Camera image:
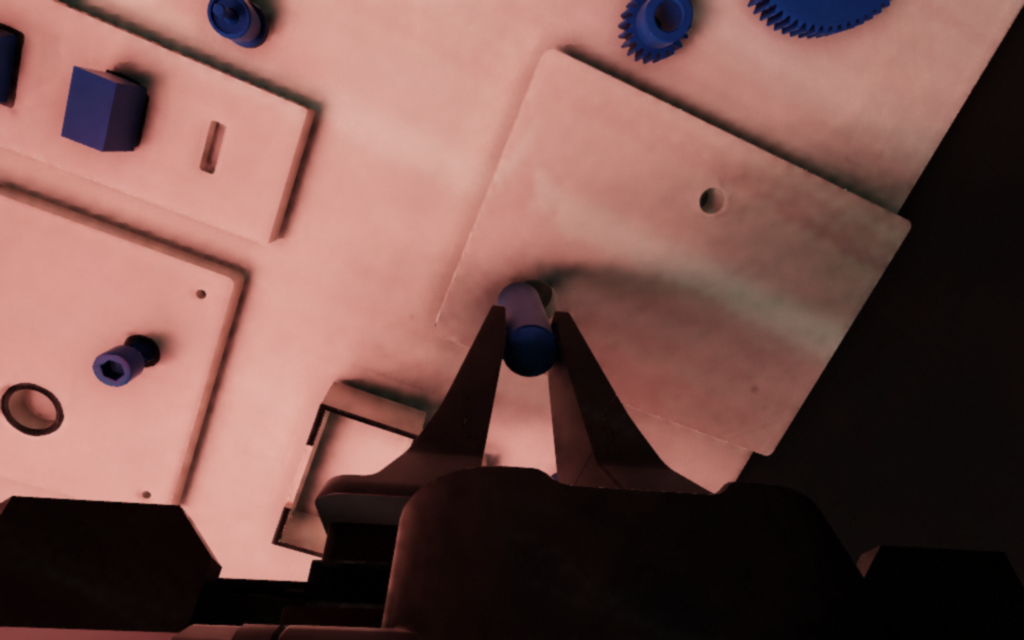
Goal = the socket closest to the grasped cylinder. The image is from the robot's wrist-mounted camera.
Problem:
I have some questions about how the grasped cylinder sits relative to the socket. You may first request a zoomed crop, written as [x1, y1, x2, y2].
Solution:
[450, 240, 590, 380]
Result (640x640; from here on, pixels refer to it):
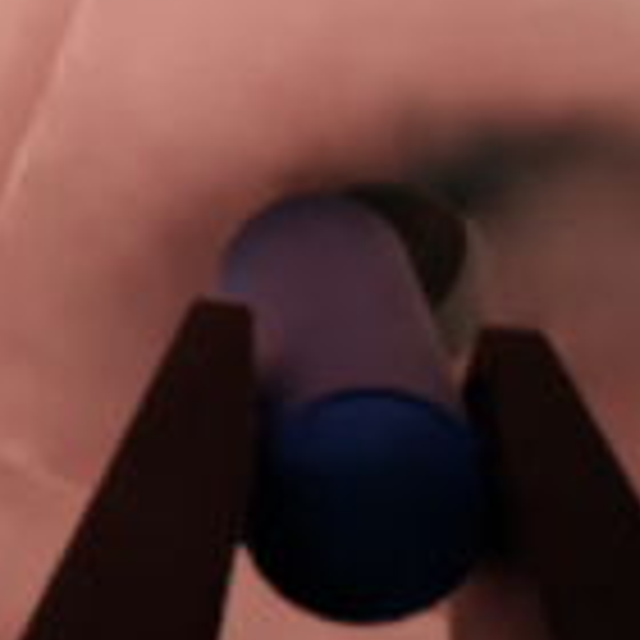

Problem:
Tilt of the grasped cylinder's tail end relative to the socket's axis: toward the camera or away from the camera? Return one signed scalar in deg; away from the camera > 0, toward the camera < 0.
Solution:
0

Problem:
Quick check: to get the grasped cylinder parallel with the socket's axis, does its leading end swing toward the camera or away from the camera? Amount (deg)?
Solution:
0°

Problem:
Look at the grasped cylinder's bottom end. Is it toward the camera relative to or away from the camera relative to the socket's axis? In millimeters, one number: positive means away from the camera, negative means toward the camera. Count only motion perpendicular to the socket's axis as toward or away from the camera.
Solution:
-2.3
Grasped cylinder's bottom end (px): (314, 287)
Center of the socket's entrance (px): (384, 286)
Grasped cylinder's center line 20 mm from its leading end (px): (332, 364)
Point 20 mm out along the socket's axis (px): (413, 360)
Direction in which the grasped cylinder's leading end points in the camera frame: [-0.06, -0.31, 0.95]
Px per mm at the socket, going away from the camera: 11.9
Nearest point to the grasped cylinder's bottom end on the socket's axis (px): (386, 291)
